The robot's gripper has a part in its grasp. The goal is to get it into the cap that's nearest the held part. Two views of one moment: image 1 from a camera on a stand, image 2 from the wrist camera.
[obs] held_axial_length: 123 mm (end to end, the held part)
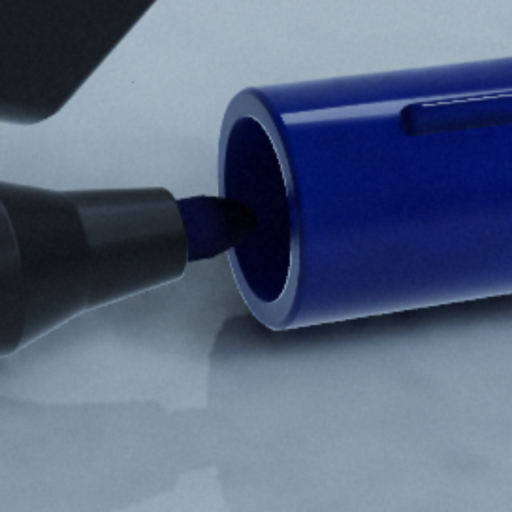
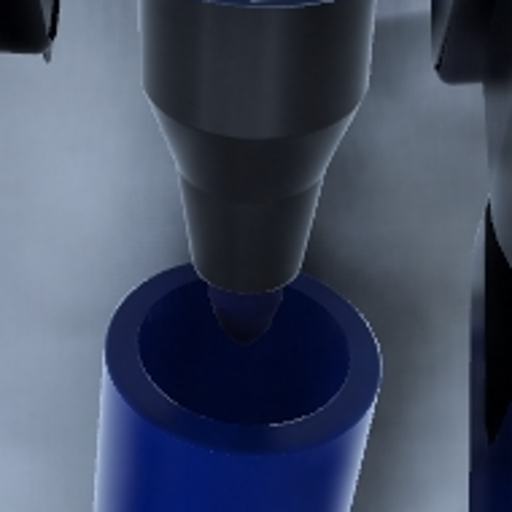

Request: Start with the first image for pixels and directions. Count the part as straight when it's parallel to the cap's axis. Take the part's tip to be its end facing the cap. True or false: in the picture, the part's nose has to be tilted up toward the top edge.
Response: False

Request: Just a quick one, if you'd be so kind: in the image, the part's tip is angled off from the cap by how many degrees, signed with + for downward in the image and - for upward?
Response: -2°

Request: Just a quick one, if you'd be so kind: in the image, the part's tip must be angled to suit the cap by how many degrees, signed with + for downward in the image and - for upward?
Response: +2°

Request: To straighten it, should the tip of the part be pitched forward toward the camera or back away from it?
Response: The tip should be pitched forward toward the camera.

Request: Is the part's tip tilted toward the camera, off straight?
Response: No.

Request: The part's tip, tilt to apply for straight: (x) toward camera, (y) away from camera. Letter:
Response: x
